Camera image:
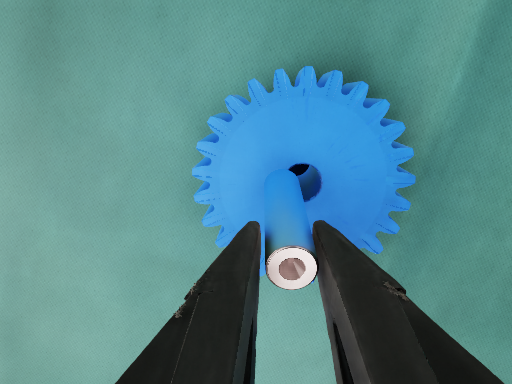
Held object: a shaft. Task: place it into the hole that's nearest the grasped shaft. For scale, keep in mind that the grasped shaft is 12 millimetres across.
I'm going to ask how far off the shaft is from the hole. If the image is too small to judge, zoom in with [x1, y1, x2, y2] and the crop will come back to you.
[210, 120, 350, 260]
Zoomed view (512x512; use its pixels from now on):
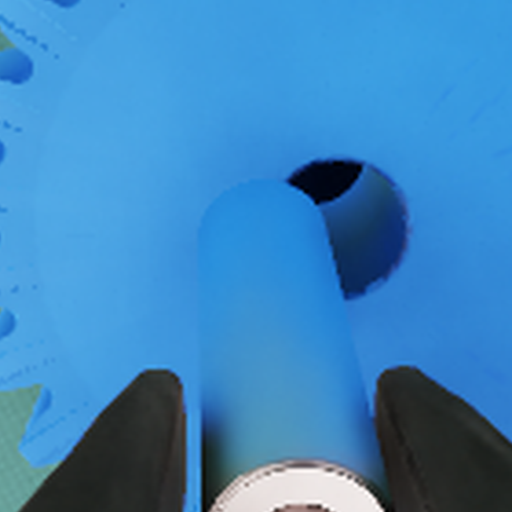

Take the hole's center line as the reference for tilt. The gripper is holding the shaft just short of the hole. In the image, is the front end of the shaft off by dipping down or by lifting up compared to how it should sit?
up

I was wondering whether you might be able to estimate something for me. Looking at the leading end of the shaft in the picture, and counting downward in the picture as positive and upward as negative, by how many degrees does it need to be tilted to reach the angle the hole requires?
+9°

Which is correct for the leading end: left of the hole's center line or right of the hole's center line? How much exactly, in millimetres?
7.7 mm left

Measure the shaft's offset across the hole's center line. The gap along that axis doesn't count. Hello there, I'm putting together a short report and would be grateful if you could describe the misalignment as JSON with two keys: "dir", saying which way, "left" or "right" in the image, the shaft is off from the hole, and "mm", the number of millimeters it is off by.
{"dir": "left", "mm": 7.7}

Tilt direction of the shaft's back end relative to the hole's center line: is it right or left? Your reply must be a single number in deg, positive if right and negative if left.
+2

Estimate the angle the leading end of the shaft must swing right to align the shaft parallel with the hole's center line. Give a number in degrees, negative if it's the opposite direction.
+2

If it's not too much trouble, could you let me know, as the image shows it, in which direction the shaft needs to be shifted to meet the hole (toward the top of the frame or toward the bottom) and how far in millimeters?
Toward the bottom of the frame, 1.2 mm

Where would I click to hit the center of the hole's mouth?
(337, 229)

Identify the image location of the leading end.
(261, 238)

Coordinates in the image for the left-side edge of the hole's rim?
(268, 228)

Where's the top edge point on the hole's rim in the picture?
(339, 161)

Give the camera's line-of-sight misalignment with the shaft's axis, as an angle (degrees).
22

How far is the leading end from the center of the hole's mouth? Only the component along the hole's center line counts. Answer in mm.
Hard to tell from nearly end-on: roughly 7 to 22 mm. A look from the side would settle it.

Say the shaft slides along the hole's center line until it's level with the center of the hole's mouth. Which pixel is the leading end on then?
(259, 217)
